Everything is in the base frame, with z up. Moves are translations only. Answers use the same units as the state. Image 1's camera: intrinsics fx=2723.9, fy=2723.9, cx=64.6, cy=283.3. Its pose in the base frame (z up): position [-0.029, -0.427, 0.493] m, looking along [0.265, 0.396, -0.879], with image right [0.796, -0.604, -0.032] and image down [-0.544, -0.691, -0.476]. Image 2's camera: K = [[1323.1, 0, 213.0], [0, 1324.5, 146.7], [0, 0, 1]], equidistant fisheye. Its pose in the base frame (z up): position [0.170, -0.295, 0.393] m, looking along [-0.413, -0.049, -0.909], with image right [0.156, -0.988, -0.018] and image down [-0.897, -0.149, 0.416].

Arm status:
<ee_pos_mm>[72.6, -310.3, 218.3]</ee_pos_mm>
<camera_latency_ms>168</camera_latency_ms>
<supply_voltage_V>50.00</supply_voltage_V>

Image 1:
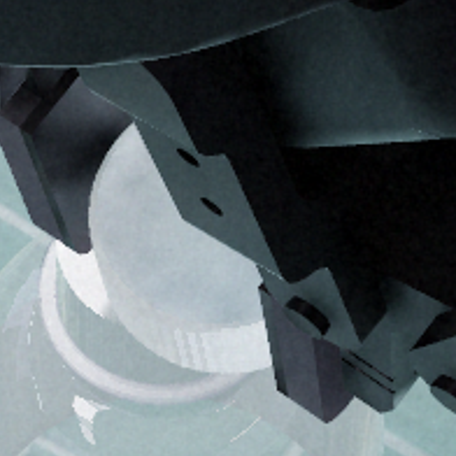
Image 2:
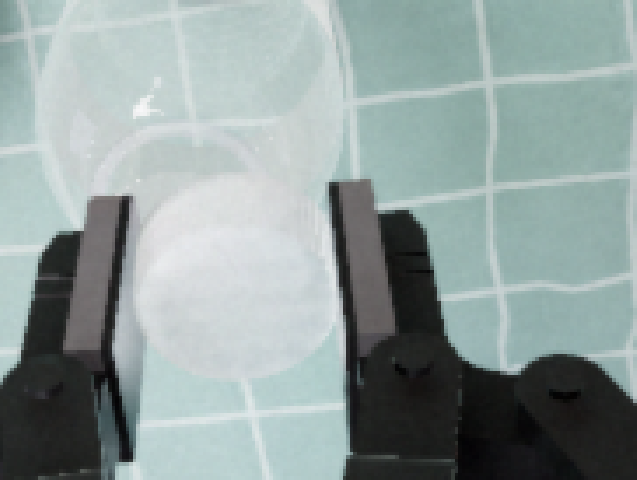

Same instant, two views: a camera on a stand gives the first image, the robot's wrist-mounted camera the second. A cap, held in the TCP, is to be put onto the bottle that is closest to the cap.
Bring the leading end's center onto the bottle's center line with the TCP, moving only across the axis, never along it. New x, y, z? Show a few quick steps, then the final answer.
Now at [72.6, -310.3, 218.3]
Move by [-3.2, 8.5, 0.0]
x: 72.6 - 3.2 = 69.4
y: -310.3 + 8.5 = -301.8
z: 218.3 + 0.0 = 218.3
=> [69.4, -301.8, 218.3]
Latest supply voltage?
50.00 V
